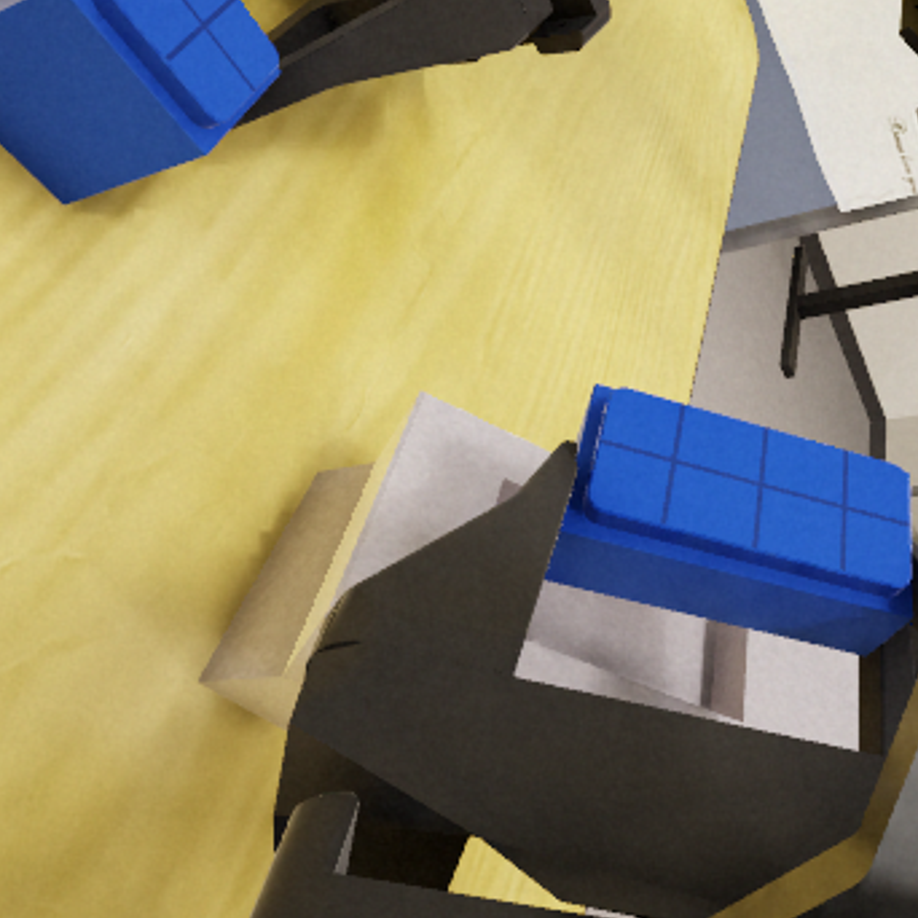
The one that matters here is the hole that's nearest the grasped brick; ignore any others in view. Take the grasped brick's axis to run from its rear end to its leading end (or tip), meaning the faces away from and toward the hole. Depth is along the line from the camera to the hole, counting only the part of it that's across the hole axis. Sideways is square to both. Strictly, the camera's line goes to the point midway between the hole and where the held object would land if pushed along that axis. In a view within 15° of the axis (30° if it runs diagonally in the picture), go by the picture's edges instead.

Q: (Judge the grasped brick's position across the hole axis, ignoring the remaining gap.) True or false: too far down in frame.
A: True

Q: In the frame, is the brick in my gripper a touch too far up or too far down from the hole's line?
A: down

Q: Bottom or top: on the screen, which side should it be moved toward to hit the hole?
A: top

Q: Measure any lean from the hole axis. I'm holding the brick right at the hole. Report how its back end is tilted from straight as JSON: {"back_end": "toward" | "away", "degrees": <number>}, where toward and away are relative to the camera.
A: {"back_end": "toward", "degrees": 15.1}

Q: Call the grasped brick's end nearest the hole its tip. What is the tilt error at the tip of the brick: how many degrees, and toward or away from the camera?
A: 15.1° away from the camera

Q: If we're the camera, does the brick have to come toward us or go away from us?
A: away from us

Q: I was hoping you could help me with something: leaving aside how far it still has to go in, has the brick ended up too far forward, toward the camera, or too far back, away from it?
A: forward

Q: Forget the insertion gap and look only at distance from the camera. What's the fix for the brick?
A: Move it away from the camera.
